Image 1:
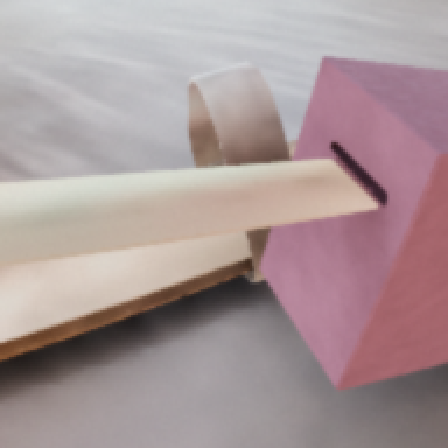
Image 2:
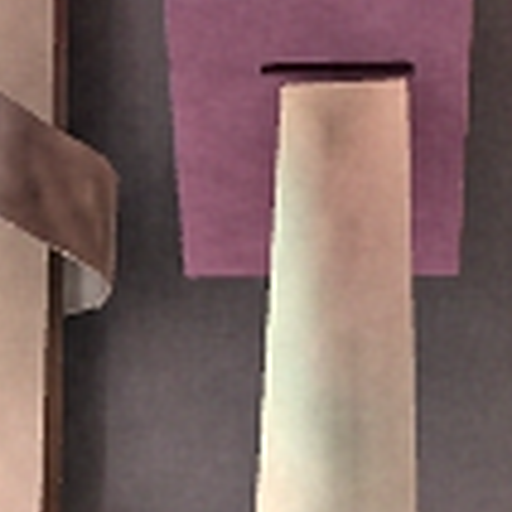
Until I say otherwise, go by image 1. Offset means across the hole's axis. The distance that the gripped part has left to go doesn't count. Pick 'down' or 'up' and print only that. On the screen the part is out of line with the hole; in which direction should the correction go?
up
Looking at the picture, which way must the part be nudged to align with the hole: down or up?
Up
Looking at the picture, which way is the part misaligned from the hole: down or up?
Down
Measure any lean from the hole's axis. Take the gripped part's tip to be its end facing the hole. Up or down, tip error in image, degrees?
Up 5°
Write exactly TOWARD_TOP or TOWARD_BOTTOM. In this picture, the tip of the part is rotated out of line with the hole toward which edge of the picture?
TOWARD_TOP
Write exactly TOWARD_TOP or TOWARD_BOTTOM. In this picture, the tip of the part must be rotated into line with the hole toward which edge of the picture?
TOWARD_BOTTOM
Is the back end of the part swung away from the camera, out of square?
Yes
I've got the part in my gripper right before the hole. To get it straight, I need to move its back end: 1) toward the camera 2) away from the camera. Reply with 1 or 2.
1
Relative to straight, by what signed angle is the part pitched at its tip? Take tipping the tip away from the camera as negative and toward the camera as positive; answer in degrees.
+3°
